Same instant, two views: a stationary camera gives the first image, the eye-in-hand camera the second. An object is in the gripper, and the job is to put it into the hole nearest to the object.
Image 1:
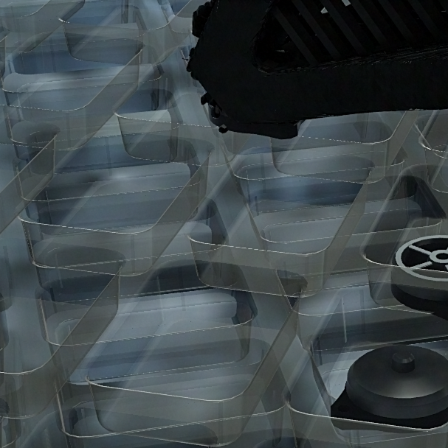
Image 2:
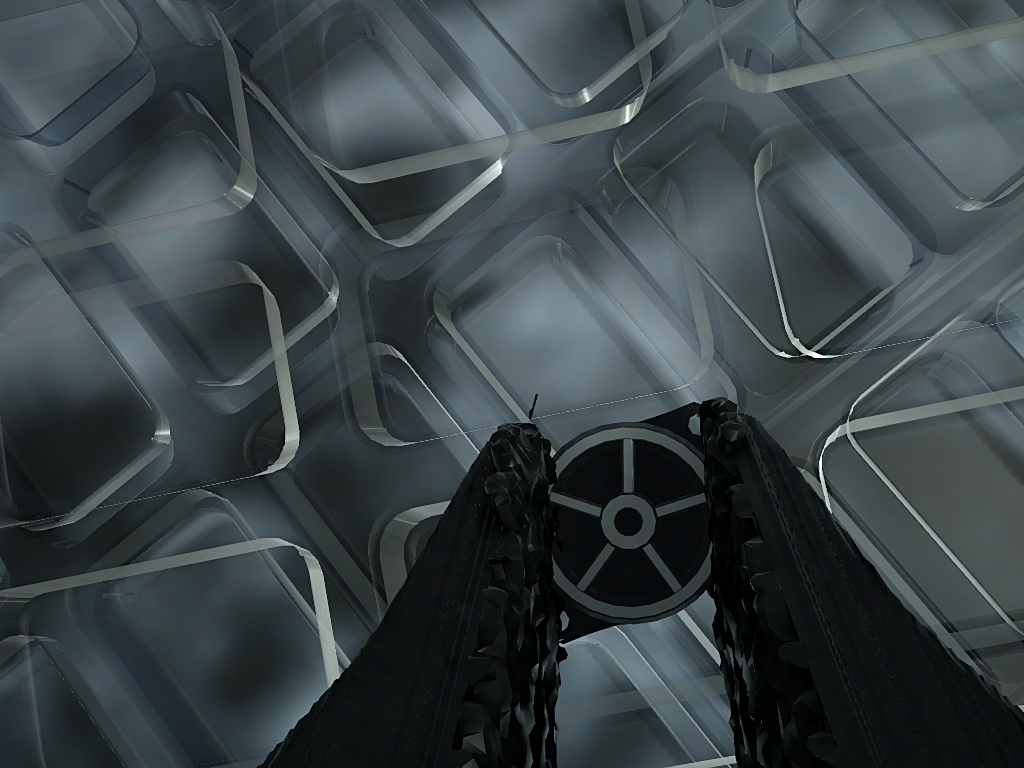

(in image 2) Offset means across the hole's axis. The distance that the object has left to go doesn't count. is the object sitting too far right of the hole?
yes
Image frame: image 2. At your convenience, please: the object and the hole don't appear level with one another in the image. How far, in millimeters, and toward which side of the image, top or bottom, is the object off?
Toward the top, 8 mm
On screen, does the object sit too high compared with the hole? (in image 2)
Yes
